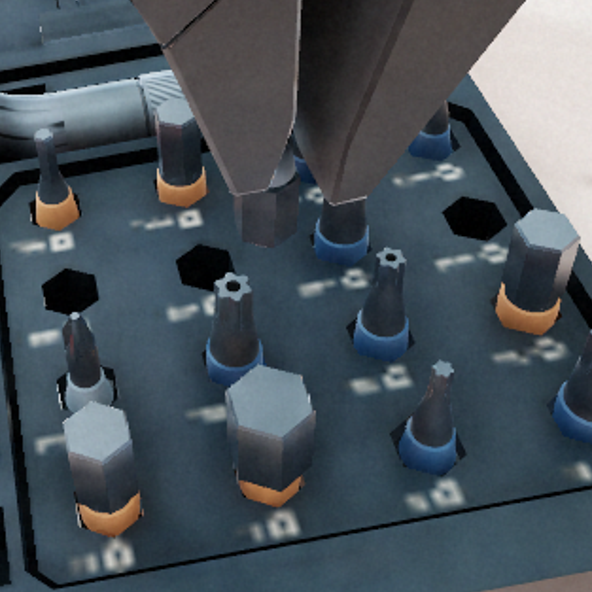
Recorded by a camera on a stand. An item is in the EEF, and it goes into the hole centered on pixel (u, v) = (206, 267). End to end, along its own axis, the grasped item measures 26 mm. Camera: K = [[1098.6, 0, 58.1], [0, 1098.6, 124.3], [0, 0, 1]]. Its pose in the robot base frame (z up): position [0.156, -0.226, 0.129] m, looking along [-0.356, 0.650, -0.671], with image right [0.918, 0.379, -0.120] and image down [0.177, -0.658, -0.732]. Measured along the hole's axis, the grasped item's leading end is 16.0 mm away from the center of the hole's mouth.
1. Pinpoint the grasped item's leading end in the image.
(264, 228)

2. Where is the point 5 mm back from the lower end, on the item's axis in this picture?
(265, 198)

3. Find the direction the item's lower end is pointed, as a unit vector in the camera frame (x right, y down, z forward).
[0.10, 0.74, 0.67]

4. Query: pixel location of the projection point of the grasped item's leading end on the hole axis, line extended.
(202, 181)

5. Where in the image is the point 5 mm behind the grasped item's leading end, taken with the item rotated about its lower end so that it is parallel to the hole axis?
(265, 198)

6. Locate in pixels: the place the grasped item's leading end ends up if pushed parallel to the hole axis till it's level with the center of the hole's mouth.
(264, 314)

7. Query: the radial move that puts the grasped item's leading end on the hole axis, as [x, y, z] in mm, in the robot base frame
[-9.0, 5.2, 0.0]

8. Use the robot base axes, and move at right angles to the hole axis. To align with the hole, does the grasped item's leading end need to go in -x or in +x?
-x

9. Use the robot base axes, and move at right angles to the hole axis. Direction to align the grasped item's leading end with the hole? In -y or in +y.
+y

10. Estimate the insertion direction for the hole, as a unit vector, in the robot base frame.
[0.00, 0.00, -1.00]

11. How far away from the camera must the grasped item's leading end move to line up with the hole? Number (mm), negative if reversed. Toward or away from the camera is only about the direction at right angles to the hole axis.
+7.5

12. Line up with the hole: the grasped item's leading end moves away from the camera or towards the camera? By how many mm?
7.5 mm away

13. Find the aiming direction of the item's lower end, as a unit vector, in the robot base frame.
[-0.01, -0.01, -1.00]
